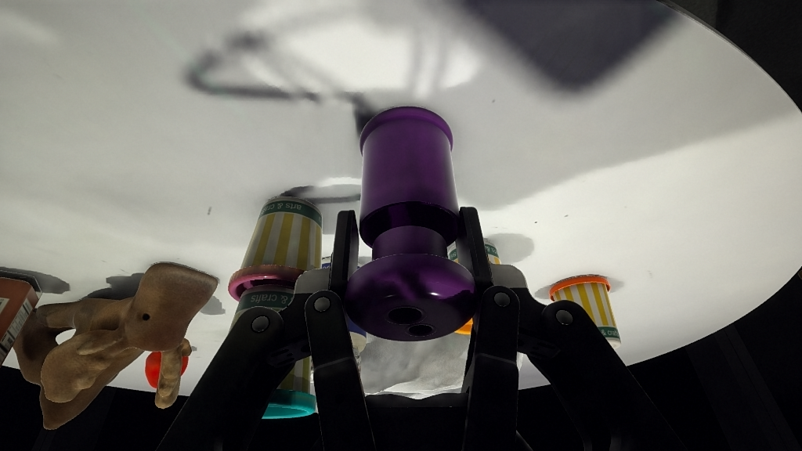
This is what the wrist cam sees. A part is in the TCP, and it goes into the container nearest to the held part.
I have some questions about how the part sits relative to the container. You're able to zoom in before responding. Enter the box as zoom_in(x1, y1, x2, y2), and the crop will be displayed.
zoom_in(300, 140, 510, 350)
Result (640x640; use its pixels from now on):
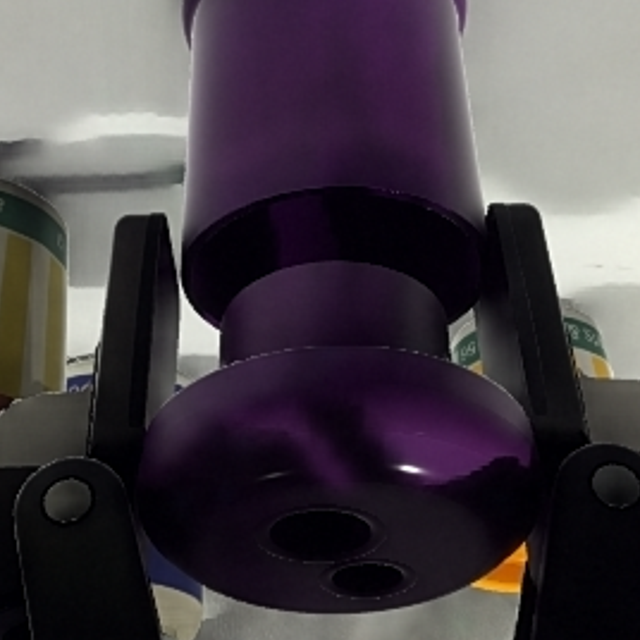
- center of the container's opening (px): (336, 281)
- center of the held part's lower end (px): (333, 333)
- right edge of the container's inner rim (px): (480, 275)
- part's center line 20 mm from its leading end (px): (338, 473)
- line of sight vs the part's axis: 54 degrees
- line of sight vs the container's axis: 57 degrees
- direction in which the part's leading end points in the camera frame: [-0.01, -0.77, 0.64]
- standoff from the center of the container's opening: 11.0 mm
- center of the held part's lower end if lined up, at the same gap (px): (339, 351)
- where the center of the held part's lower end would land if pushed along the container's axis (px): (330, 261)
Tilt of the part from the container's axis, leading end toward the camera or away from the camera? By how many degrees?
6 degrees away
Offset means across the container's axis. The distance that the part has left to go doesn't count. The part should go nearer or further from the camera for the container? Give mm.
Further, 4.9 mm.
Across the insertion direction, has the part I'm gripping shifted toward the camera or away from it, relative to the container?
It has shifted toward the camera.
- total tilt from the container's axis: 6 degrees
